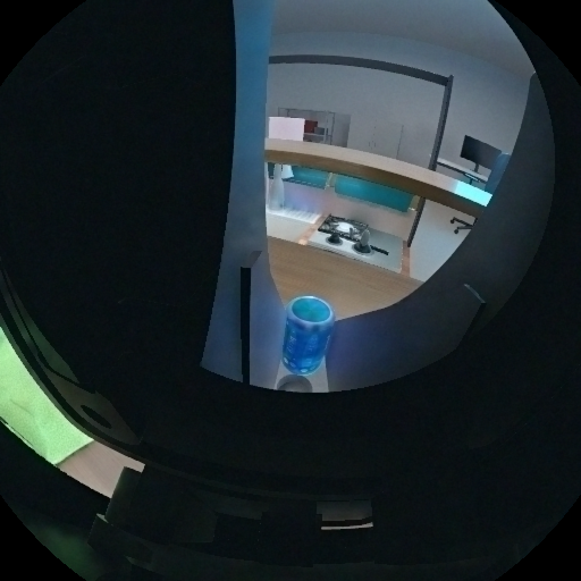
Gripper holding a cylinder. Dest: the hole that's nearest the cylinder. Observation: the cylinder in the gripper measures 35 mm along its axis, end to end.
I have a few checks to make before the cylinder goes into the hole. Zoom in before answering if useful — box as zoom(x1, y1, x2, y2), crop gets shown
zoom(220, 270, 390, 440)
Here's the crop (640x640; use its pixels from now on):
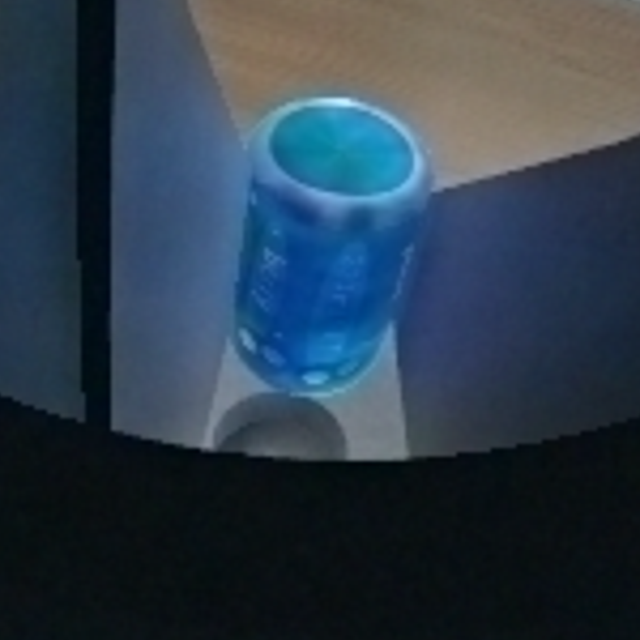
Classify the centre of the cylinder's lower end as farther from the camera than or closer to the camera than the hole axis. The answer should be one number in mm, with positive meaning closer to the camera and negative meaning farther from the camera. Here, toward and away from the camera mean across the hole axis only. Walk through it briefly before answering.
Lower end at (303, 338), hole at (280, 450)
Gap along the axis ≈ 34.4 mm
Pushed straight in, it lands at (282, 448)
Its miss has a component of 2.1 px farther from the camera
Scale that way ≈ 5.21 px/mm
Offset = 2.1 / 5.21 = 0.4 mm
Answer: -0.4
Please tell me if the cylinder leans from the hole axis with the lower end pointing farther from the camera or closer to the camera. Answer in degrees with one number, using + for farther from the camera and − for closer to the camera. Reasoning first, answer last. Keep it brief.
Lower end at (303, 338)
30 mm back along its center line: (338, 181)
If it were straight, that would be at (330, 193)
The difference has a component of 14.0 px farther from the camera
At about 6.34 px/mm, that's 14.0 / 6.34 = 2.2 mm
Its top leans asin(2.2 / 30) = 4° that way, so its lower end points closer to the camera
Answer: -4
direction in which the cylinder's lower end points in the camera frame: [-0.11, 0.80, 0.59]
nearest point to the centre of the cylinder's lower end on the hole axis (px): (301, 340)
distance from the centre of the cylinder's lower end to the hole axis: 0.4 mm
